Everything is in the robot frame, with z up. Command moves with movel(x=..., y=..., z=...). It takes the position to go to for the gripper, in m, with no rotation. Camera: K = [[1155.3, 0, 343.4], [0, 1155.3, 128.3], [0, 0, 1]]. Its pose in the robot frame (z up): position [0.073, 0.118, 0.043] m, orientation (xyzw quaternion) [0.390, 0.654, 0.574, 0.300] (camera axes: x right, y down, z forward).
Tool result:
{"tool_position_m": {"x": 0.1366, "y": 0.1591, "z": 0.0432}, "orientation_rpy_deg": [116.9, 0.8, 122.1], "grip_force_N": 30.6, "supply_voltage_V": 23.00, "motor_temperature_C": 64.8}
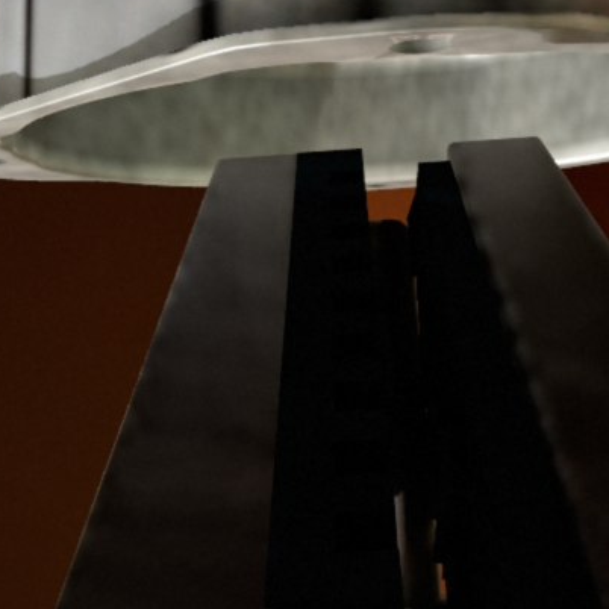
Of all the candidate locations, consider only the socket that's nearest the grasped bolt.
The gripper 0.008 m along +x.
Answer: movel(x=0.1446, y=0.1591, z=0.0432)
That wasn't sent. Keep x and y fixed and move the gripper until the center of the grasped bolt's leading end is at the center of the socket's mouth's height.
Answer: movel(x=0.1366, y=0.1591, z=0.0300)
